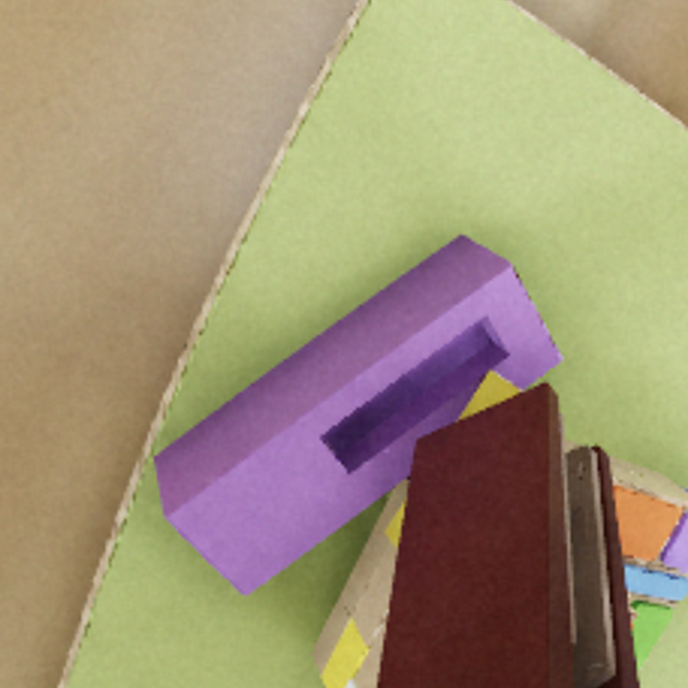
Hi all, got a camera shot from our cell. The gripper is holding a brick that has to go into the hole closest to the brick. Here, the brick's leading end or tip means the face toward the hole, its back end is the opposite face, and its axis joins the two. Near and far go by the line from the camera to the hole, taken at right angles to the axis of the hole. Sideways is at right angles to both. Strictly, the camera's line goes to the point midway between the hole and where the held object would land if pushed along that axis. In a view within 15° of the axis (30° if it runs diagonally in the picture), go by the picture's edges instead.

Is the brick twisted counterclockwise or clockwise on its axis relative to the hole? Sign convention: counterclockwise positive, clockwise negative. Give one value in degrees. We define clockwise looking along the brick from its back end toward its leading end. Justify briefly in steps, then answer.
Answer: Across its leading end, its midline runs from (402, 539) to (507, 380)
Matched to the hole, that would run from (378, 521) to (528, 401)
So it's rolled about 22° counterclockwise
Answer: 22
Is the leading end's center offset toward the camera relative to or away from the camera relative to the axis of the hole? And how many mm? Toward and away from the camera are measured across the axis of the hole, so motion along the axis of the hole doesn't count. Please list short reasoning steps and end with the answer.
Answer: Leading end at (454, 461), hole at (416, 395)
Gap along the axis ≈ 3.6 mm
Pushed straight in, it lands at (445, 451)
Its miss has a component of 61.4 px away from the camera
Scale that way ≈ 5.12 px/mm
Offset = 61.4 / 5.12 = 12.0 mm
Answer: away, 12.0 mm
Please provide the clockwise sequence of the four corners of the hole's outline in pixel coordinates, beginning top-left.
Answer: (319, 437), (486, 314), (510, 355), (349, 474)
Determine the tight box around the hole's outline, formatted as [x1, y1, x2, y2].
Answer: [319, 314, 510, 474]
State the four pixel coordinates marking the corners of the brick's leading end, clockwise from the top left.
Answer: (490, 369), (523, 390), (420, 547), (384, 532)
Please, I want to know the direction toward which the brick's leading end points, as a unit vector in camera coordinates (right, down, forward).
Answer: [-0.51, -0.28, 0.81]
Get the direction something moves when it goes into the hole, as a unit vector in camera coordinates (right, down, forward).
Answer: [-0.47, -0.31, 0.82]
